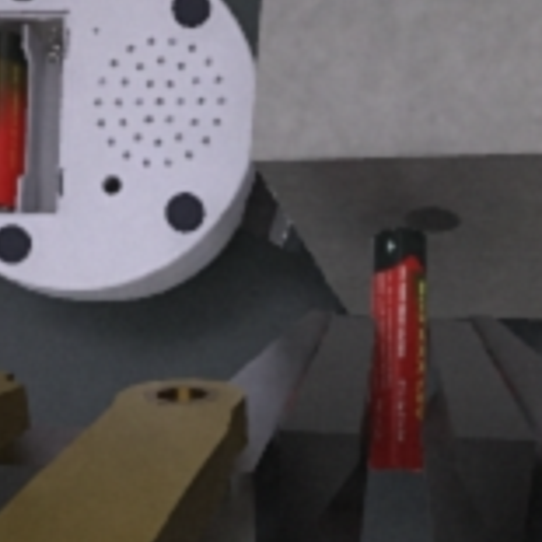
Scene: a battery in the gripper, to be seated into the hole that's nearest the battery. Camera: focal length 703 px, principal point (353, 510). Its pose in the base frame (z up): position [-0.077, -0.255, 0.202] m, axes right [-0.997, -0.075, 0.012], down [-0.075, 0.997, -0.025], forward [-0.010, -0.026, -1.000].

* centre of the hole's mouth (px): (431, 220)
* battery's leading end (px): (399, 231)
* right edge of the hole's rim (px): (460, 221)
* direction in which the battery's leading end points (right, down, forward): [0.01, -1.00, -0.02]
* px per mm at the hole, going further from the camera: 2.3
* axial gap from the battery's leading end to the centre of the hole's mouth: 6 mm
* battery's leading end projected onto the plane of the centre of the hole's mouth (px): (402, 200)
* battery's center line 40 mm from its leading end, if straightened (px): (383, 446)
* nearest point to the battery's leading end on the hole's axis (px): (429, 249)
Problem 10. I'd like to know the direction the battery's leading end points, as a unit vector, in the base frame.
[0.06, -1.00, 0.05]
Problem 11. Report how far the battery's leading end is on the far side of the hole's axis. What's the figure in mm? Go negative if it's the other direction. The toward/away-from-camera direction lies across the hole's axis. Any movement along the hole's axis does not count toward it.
-8
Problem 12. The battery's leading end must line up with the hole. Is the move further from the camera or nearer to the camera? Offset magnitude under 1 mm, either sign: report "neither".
further
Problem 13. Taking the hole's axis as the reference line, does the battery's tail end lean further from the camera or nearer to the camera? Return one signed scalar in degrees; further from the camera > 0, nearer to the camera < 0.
3
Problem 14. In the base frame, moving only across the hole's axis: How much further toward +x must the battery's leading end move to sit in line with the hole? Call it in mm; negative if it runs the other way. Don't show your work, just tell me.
-6
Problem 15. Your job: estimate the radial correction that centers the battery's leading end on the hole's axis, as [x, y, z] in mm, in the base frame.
[-6.4, 0.0, -7.2]
